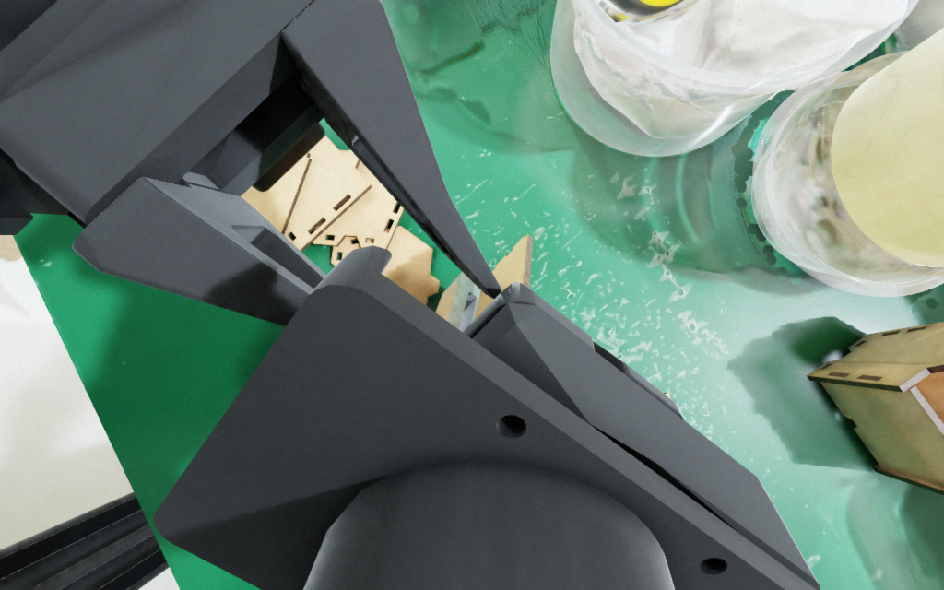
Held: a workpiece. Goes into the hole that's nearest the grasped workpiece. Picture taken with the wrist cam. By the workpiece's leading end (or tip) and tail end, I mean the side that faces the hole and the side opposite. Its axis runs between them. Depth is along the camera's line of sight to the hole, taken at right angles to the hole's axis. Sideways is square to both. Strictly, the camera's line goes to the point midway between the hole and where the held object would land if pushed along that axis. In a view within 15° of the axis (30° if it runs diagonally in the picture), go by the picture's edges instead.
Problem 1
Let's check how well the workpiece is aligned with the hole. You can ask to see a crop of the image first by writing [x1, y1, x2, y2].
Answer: [390, 240, 570, 420]
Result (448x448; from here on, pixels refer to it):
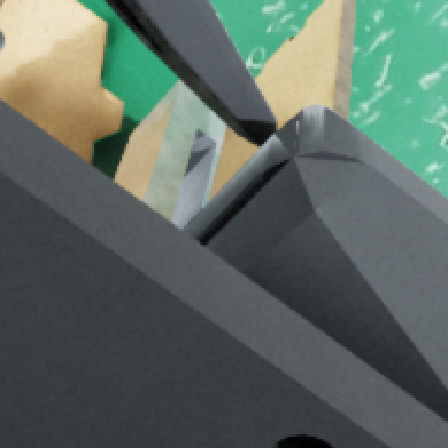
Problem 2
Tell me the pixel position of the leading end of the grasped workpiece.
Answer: (220, 184)
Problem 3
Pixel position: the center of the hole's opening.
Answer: (185, 220)
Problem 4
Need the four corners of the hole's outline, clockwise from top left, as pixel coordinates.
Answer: (197, 127), (217, 142), (170, 343), (143, 324)
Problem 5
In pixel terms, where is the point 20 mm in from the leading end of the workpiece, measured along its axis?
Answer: (298, 106)
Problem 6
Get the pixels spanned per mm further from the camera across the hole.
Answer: 3.0
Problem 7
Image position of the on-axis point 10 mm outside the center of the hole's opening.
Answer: (224, 180)
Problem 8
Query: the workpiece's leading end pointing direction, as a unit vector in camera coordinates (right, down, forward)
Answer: [-0.61, 0.64, 0.48]
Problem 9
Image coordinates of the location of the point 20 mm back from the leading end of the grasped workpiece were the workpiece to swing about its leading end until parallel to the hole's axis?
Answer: (298, 102)
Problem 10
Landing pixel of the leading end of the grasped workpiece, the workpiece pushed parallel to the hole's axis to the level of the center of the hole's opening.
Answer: (199, 205)
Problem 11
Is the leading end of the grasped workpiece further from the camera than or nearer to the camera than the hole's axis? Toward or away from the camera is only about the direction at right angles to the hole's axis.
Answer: further
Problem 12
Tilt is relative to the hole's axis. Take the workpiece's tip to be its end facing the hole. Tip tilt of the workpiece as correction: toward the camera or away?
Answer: As correction, the tip should be tilted 3° toward the camera.
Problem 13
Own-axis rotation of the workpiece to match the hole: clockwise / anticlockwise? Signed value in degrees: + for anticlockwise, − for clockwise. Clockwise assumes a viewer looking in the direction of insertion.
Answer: -1
